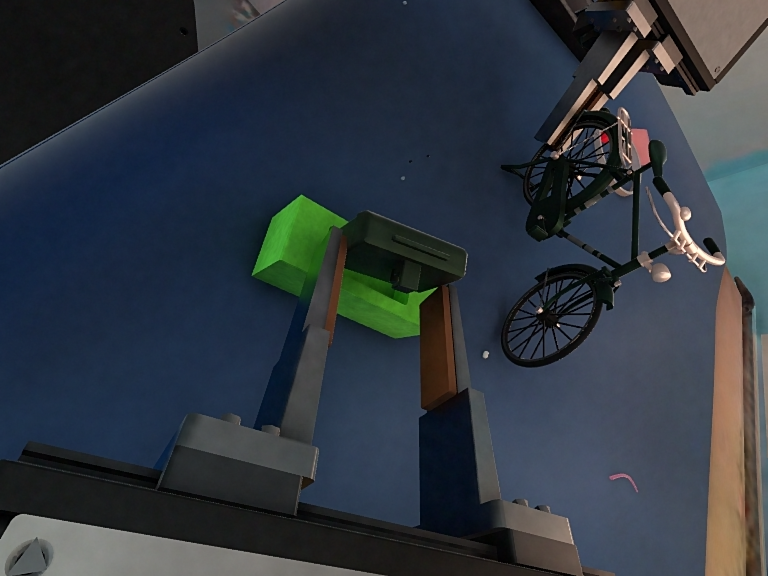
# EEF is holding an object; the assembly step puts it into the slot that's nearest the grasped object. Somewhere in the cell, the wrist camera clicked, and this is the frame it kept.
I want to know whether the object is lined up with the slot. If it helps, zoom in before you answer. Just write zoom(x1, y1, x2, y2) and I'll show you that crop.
zoom(230, 100, 500, 370)
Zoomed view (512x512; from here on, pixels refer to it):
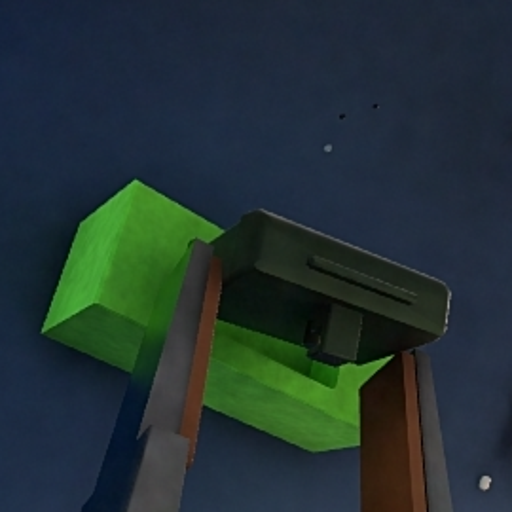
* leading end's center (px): [282, 310]
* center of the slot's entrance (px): [266, 317]
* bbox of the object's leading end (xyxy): [183, 247, 370, 367]
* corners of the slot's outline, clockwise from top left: [190, 236], [348, 324], [335, 390], [168, 308]
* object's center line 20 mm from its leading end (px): [329, 286]
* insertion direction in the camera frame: [-0.60, 0.19, 0.77]
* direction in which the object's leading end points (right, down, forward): [-0.45, 0.17, 0.87]
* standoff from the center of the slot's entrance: 12 mm
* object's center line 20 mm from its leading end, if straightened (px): [344, 285]
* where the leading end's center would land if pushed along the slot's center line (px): [251, 322]

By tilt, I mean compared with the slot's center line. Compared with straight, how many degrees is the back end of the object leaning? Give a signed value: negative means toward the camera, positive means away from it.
-10°

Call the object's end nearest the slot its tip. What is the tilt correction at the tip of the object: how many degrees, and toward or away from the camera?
10° toward the camera

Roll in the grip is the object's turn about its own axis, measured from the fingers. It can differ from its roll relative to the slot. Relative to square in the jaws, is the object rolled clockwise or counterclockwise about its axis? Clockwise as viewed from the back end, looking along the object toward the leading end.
counterclockwise

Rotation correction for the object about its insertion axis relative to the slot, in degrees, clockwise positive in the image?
+5

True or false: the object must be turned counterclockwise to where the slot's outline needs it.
False

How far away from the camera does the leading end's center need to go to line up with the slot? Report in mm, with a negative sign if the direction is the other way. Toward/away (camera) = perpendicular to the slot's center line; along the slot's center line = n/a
4

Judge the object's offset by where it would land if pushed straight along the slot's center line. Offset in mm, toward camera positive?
4 mm
